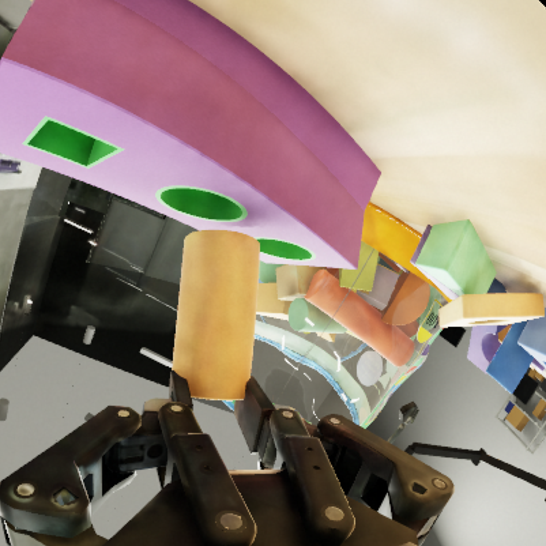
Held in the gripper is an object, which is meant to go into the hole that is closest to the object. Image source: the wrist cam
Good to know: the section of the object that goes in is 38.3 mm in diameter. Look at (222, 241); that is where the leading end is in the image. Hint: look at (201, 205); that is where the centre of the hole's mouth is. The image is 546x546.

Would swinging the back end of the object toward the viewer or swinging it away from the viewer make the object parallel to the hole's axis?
away

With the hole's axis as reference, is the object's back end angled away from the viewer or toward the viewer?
toward

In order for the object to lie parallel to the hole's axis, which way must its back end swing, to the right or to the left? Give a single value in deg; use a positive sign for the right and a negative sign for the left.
-8

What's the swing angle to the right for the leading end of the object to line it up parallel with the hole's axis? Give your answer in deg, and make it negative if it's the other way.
8

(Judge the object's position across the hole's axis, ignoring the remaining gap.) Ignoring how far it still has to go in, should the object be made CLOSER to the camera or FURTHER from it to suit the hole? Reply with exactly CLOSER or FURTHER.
CLOSER

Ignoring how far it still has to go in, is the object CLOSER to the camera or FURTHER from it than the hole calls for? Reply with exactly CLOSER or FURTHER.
FURTHER
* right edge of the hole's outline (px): (242, 214)
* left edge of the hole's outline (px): (160, 197)
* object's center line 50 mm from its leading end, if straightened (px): (200, 339)
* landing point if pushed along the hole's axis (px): (227, 215)
